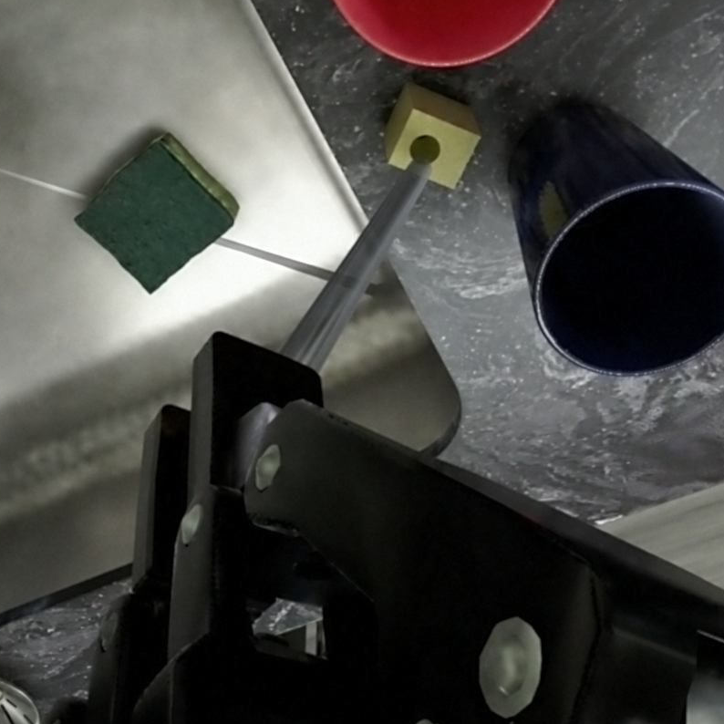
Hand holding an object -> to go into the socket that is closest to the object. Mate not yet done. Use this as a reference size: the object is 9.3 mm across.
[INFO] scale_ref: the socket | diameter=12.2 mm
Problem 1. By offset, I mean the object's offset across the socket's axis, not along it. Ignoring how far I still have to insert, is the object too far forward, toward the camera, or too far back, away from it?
It's too far back.
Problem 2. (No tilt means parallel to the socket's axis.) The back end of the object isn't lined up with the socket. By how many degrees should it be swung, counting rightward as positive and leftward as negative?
+10°
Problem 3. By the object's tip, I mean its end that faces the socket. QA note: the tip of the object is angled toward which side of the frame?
Right
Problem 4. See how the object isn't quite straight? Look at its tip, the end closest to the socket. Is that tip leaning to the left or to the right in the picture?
Right
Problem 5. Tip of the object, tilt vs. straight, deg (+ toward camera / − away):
-11°
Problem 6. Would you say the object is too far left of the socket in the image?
Yes
